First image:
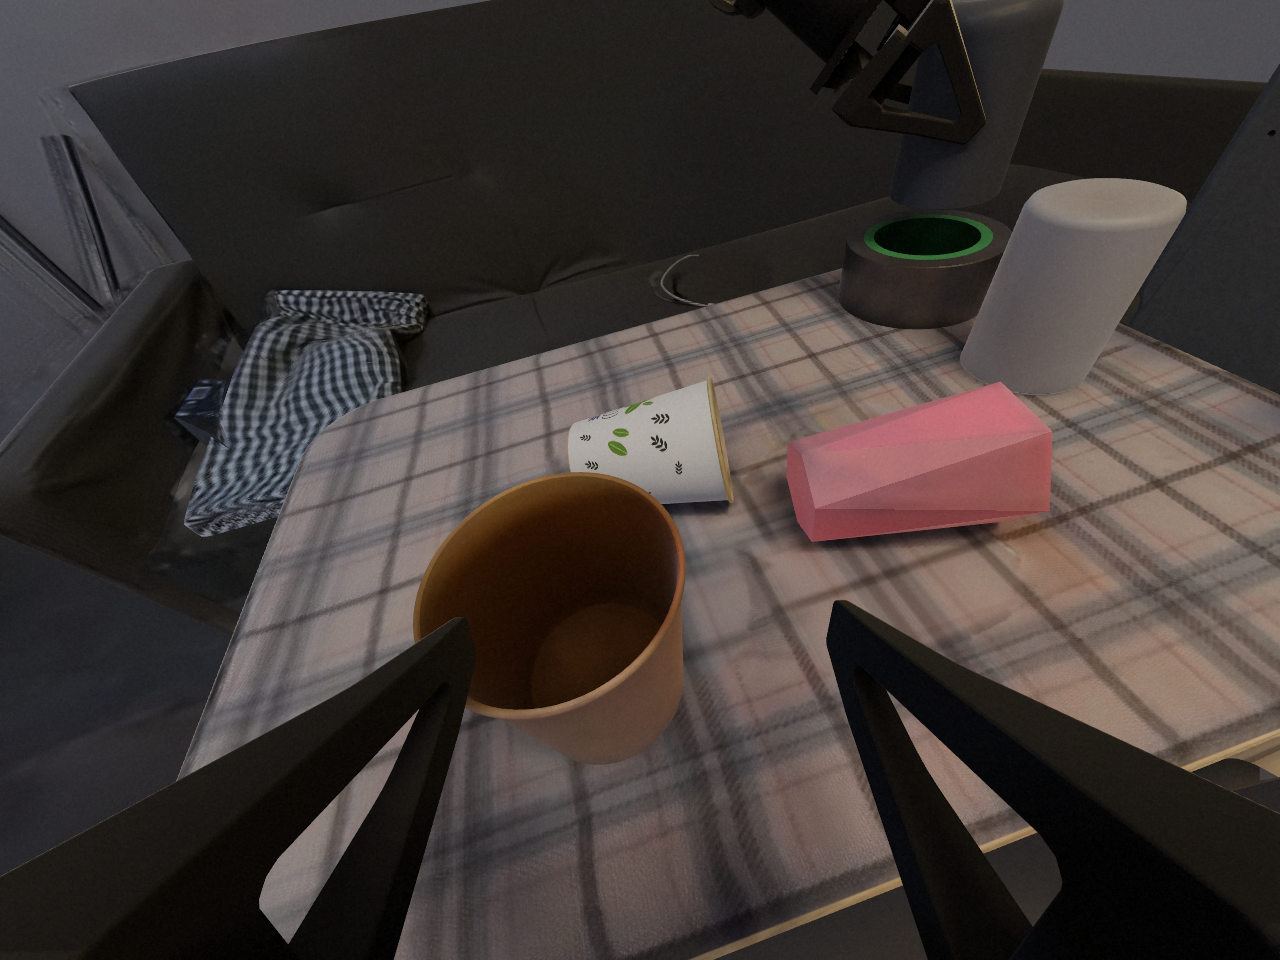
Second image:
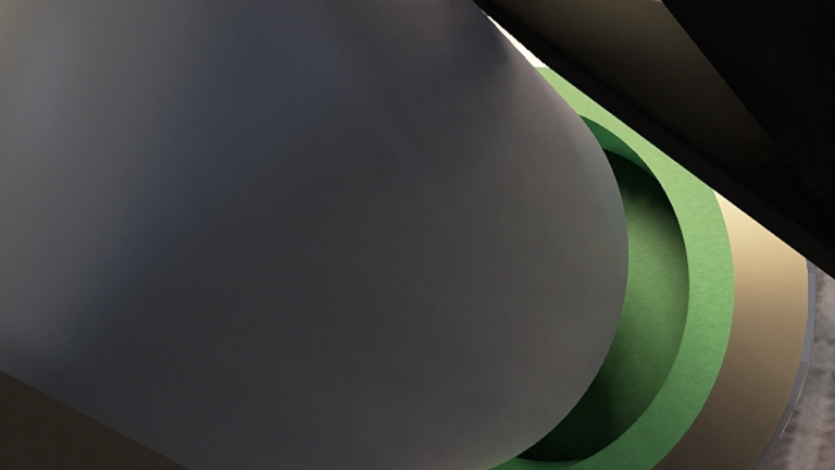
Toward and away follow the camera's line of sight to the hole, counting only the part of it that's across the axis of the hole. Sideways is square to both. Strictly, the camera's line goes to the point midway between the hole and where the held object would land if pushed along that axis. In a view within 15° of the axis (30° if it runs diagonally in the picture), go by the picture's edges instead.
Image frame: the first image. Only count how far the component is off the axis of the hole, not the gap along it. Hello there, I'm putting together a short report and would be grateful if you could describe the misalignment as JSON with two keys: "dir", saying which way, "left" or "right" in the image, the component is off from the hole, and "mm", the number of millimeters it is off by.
{"dir": "right", "mm": 3.1}
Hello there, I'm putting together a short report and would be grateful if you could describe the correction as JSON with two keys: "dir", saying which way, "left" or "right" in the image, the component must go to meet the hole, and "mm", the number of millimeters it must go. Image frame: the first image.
{"dir": "left", "mm": 3.1}
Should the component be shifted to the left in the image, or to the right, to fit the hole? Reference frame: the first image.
It should be shifted to the left.
